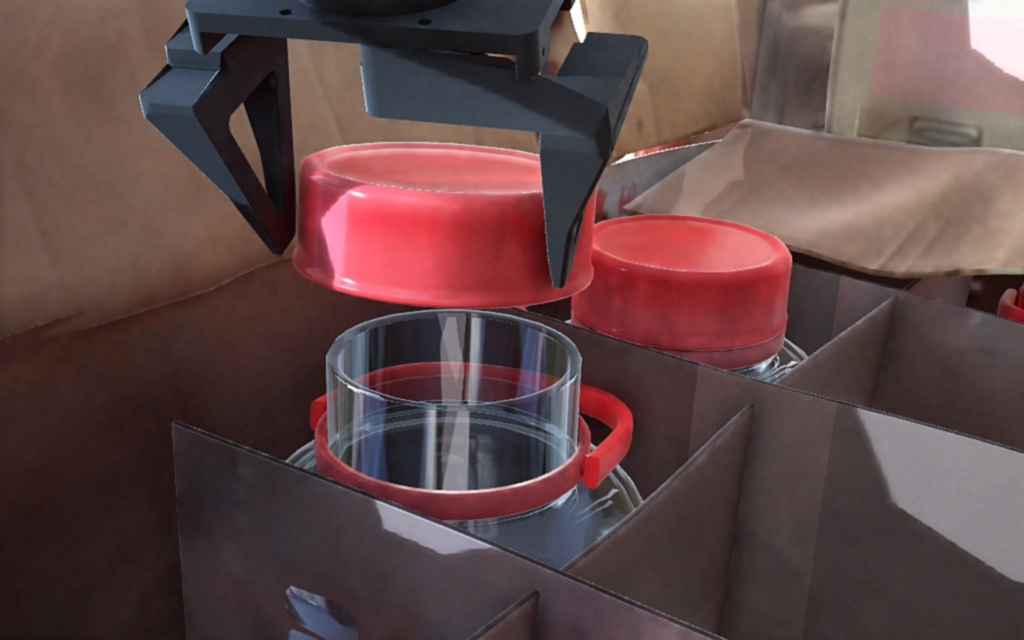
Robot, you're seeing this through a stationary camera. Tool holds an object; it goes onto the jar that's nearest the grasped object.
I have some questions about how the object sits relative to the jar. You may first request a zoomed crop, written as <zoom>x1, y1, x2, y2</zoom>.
<zoom>150, 20, 730, 600</zoom>
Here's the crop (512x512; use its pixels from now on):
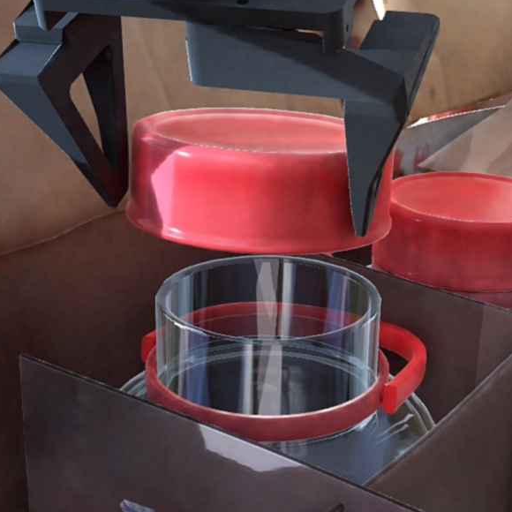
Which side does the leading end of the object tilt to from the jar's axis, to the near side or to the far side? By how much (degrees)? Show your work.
If it were straight, the object would be seen about 72° from end-on
It's seen about 75° from end-on
Its rear end leans 75 - 72 = 3° to the far side, so its leading end points to the near side
So: Near side, 3 degrees
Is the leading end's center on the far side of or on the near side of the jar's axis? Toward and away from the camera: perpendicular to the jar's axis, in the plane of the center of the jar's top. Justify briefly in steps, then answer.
Leading end at (259, 216), jar at (269, 293)
Gap along the axis ≈ 38.5 mm
Pushed straight on, it lands at (258, 301)
Its miss has a component of 8.3 px to the near side
Scale that way ≈ 0.88 px/mm
Offset = 8.3 / 0.88 = 9.4 mm
So: Near side
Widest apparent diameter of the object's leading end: 266 px
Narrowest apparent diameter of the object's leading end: 68 px
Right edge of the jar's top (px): (381, 295)
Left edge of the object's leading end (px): (126, 209)
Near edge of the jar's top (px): (269, 340)
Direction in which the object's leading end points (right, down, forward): [-0.07, 0.95, 0.30]
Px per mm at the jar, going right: 2.3
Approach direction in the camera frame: [-0.03, 0.94, 0.35]
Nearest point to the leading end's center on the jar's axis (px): (270, 209)
